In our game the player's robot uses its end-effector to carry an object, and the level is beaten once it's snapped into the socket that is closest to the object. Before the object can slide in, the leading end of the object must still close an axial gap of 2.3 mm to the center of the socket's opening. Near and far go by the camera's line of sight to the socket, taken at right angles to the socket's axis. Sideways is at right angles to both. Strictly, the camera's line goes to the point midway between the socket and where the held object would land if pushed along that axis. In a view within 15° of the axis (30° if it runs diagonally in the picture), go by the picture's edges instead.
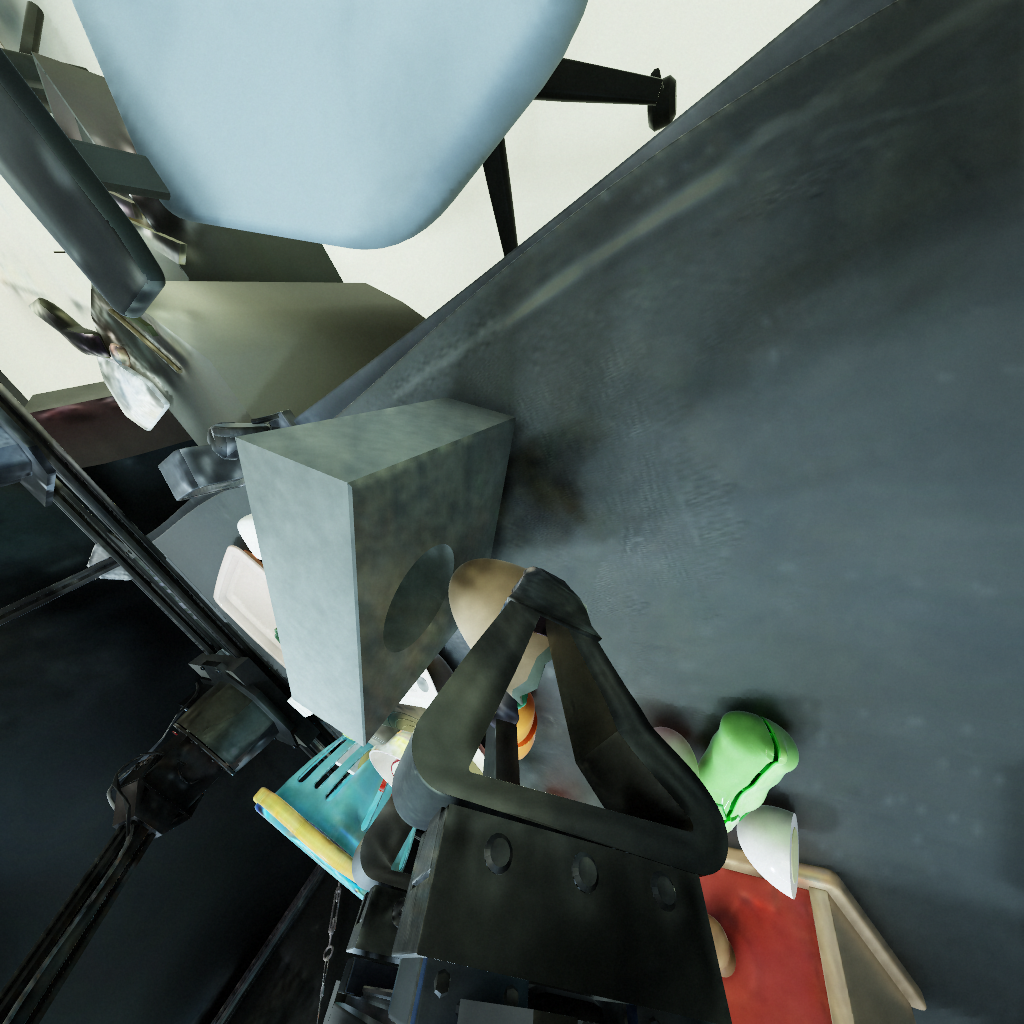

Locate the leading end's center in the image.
(457, 570)
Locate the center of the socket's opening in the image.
(423, 596)
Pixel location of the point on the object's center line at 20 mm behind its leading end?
(493, 601)
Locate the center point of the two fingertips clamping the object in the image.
(520, 609)
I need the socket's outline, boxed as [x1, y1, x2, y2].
[383, 544, 454, 652]
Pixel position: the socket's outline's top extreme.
(449, 546)
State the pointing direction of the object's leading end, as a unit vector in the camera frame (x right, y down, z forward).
[-0.77, -0.57, 0.28]
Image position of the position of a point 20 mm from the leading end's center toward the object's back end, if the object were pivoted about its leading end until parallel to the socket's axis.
(499, 589)
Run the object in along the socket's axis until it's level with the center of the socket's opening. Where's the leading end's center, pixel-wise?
(452, 568)
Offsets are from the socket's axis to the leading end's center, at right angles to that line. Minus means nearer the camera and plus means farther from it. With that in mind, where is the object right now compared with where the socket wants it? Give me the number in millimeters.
+14 mm
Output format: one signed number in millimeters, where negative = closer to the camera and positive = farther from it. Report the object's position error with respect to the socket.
14
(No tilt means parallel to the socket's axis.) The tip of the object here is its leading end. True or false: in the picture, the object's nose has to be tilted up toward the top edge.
False
